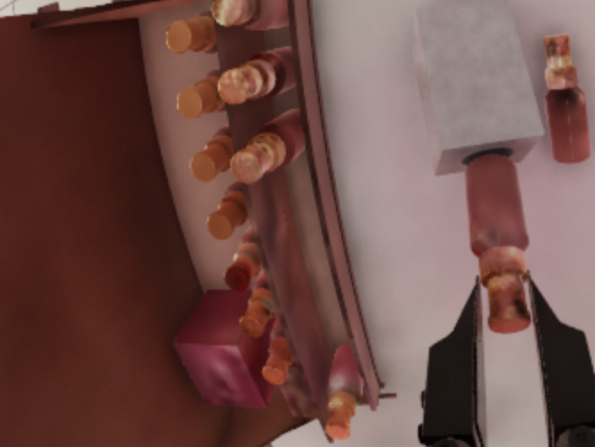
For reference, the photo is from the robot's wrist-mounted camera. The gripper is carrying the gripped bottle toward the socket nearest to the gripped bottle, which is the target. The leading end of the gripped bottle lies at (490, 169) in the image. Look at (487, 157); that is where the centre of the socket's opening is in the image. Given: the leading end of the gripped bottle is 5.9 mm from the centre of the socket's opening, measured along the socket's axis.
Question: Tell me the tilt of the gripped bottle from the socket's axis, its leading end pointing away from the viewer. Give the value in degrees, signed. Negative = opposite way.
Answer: 27
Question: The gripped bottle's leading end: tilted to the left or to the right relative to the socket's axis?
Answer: Right
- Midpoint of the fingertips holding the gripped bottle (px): (503, 276)
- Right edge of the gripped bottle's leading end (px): (516, 165)
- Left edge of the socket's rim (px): (461, 163)
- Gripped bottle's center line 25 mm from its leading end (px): (497, 227)
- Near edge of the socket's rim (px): (486, 149)
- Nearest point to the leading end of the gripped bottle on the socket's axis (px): (491, 172)
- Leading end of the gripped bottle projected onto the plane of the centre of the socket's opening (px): (487, 154)
